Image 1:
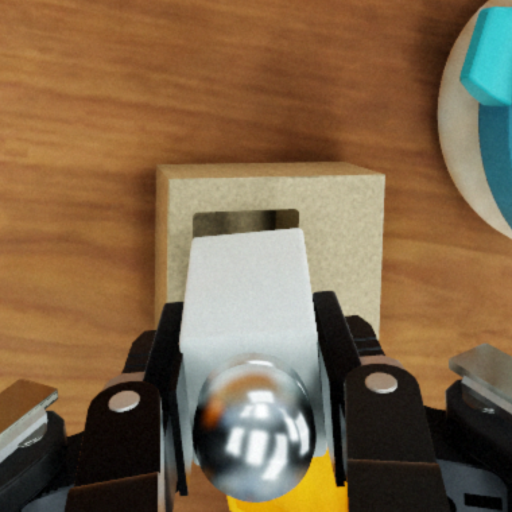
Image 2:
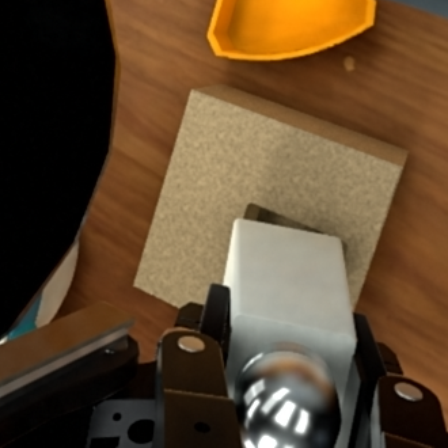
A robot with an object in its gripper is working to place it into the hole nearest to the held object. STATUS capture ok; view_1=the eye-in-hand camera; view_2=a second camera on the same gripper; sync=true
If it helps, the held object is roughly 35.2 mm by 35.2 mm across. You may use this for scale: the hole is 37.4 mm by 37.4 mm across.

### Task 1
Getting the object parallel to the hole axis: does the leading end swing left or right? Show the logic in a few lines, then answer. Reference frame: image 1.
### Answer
Leading end at (252, 285)
50 mm back along its center line: (253, 371)
If it were straight, that would be at (312, 359)
The difference has a component of 56.5 px left
At about 4.13 px/mm, that's 56.5 / 4.13 = 13.7 mm
Its rear end leans asin(13.7 / 50) = 16° that way, so its leading end points right
Final answer: Left
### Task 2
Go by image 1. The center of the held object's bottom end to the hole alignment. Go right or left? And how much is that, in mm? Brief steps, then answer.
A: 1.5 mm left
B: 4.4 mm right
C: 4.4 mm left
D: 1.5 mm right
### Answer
Leading end at (252, 285), hole at (246, 264)
Gap along the axis ≈ 12.4 mm
Pushed straight in, it lands at (241, 272)
Its miss has a component of 4.3 px left
Scale that way ≈ 2.85 px/mm
Offset = 4.3 / 2.85 = 1.5 mm
Final answer: D
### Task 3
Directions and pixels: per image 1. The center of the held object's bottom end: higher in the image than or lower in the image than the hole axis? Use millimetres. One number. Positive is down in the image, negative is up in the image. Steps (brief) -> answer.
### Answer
Leading end at (252, 285), hole at (246, 264)
Gap along the axis ≈ 12.4 mm
Pushed straight in, it lands at (241, 272)
Its miss has a component of 7.4 px down in the image
Scale that way ≈ 2.88 px/mm
Offset = 7.4 / 2.88 = 2.6 mm
Final answer: 2.6
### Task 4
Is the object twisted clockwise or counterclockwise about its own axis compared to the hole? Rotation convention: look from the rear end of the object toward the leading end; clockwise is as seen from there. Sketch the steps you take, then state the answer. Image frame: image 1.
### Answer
Across its leading end, its midline runs from (197, 290) to (307, 280)
Matched to the hole, that would run from (197, 283) to (307, 287)
So it's rolled about 7° counterclockwise
Final answer: Counterclockwise
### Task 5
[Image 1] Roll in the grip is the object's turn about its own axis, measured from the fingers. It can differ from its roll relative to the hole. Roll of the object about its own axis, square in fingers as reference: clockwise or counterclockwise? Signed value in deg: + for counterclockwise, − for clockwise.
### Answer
1
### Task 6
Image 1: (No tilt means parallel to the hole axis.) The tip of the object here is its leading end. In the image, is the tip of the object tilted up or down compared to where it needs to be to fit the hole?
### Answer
up
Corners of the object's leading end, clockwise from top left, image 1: (191, 236), (302, 226), (312, 333), (203, 342)
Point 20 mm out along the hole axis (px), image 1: (263, 285)
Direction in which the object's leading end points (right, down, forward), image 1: [0.03, -0.11, 0.99]
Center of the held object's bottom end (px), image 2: (278, 278)
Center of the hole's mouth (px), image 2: (281, 270)
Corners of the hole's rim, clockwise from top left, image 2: (248, 201), (349, 243), (315, 343), (218, 296)
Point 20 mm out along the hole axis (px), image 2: (265, 292)
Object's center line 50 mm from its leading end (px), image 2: (283, 359)
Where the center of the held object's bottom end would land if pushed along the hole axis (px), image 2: (287, 265)
